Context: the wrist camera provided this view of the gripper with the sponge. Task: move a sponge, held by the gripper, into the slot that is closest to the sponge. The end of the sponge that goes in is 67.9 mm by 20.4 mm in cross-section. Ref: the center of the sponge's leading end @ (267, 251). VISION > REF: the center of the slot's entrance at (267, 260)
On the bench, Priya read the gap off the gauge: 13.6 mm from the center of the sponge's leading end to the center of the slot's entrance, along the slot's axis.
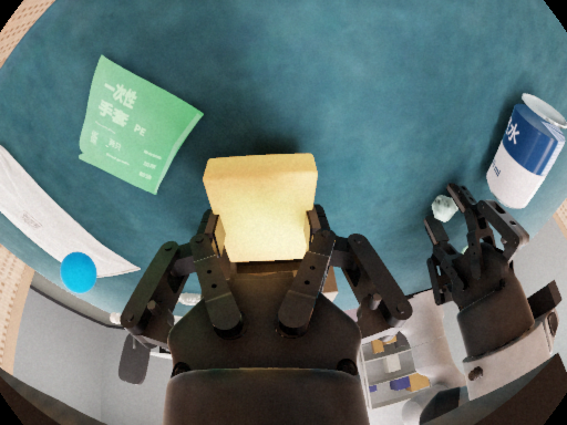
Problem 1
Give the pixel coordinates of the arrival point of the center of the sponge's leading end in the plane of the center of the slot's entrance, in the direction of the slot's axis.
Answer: (268, 258)

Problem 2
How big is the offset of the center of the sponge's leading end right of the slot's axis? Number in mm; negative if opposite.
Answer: 0.4

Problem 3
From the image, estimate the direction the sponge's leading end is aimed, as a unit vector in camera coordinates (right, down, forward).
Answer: [0.01, 0.64, 0.77]

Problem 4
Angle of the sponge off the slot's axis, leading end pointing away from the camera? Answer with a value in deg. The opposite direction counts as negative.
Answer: 0

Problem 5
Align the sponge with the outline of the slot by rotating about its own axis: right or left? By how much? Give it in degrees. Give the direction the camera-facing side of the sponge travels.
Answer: right, 1°

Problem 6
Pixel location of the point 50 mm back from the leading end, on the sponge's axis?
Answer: (262, 217)

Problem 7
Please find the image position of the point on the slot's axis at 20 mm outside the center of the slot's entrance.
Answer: (266, 250)

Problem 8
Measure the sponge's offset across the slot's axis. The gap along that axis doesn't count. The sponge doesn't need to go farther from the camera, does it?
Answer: No, it doesn't.

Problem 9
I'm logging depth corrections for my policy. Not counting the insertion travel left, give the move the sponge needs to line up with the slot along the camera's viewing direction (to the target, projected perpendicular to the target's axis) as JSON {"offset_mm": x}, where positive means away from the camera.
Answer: {"offset_mm": -2.4}
